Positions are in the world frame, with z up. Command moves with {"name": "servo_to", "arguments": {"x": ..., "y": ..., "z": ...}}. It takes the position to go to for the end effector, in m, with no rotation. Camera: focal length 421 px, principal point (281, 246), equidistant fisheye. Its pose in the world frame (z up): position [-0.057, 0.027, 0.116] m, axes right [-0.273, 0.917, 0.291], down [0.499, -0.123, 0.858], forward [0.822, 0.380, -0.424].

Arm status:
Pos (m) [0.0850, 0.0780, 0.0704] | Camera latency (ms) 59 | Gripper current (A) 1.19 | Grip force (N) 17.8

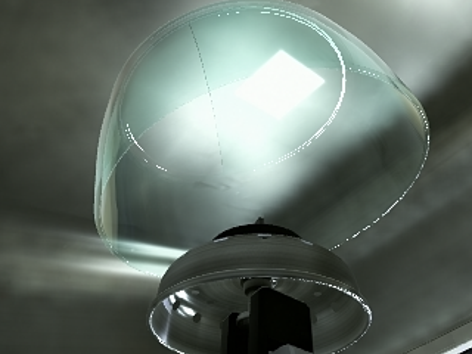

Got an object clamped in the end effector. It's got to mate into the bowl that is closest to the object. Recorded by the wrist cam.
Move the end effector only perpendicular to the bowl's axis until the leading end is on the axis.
{"name": "servo_to", "arguments": {"x": 0.0838, "y": 0.0871, "z": 0.0704}}
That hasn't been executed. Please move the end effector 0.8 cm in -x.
{"name": "servo_to", "arguments": {"x": 0.0770, "y": 0.0780, "z": 0.0704}}
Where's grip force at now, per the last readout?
17.8 N
